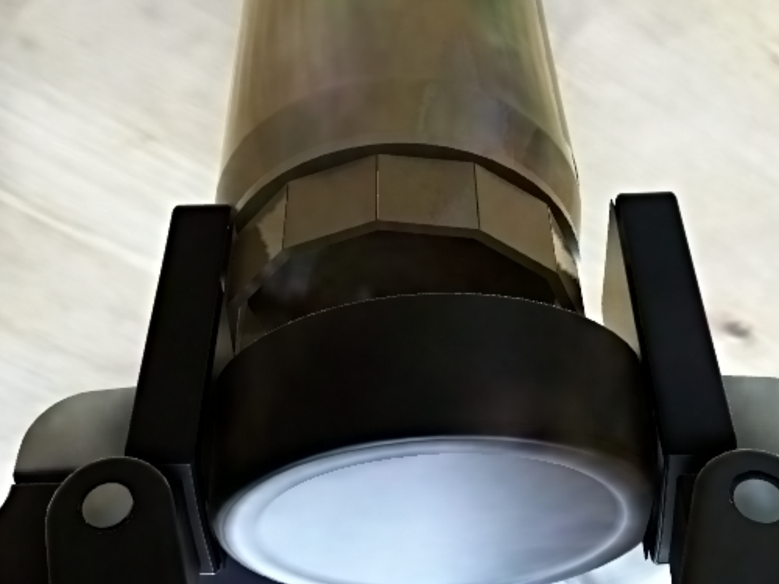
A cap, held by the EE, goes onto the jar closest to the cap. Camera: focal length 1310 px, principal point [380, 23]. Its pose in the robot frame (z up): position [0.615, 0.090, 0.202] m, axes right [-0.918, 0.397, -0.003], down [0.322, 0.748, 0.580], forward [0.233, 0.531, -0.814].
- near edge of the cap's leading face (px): [429, 281]
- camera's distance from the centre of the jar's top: 15.6 cm
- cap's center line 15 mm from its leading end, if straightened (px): [433, 515]
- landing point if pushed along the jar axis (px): [427, 354]
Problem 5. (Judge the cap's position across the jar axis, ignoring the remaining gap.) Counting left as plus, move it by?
3 mm
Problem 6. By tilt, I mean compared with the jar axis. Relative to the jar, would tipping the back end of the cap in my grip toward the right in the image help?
No
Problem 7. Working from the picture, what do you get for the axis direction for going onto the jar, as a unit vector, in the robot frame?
[0.00, 0.00, -1.00]
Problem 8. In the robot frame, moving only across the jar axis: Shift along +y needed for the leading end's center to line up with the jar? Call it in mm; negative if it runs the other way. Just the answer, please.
-1
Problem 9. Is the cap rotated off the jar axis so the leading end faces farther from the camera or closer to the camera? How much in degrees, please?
closer, 12 deg
